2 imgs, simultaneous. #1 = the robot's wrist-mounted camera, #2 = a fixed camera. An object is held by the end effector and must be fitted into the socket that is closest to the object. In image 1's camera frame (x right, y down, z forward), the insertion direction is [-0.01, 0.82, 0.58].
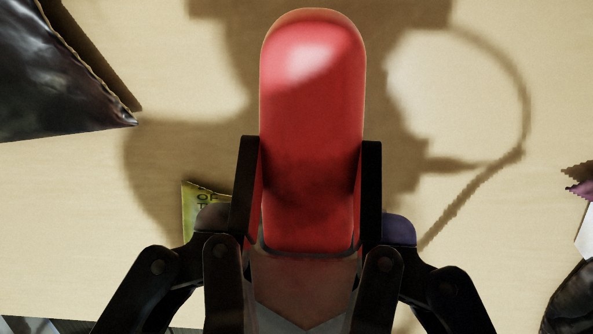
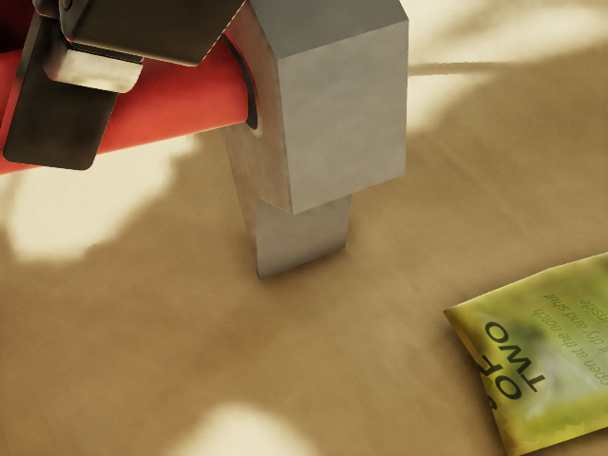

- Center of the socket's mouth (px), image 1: (308, 238)
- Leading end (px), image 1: (307, 237)
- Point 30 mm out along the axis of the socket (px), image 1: (310, 190)
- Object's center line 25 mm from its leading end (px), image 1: (308, 201)
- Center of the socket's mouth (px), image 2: (224, 64)
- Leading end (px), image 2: (221, 65)
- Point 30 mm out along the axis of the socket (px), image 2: (121, 95)
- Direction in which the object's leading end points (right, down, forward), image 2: [0.90, -0.27, 0.33]
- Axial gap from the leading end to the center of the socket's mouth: 1.1 mm
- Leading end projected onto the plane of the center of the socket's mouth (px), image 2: (225, 64)
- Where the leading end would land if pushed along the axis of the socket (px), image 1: (307, 238)

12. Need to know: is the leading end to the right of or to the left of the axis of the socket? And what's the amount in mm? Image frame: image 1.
0.5 mm left

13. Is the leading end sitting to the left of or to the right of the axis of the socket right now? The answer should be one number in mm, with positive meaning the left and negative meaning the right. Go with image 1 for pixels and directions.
0.5

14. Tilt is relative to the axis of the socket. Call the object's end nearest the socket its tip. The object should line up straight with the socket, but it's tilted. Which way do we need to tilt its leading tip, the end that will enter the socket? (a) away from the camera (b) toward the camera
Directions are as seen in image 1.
b

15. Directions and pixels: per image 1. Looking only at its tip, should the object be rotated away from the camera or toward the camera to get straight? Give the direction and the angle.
Toward the camera, 6°

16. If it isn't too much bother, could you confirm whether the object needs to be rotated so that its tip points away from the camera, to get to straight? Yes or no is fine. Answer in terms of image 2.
No

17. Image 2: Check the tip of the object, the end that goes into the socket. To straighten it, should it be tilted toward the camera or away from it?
Toward the camera
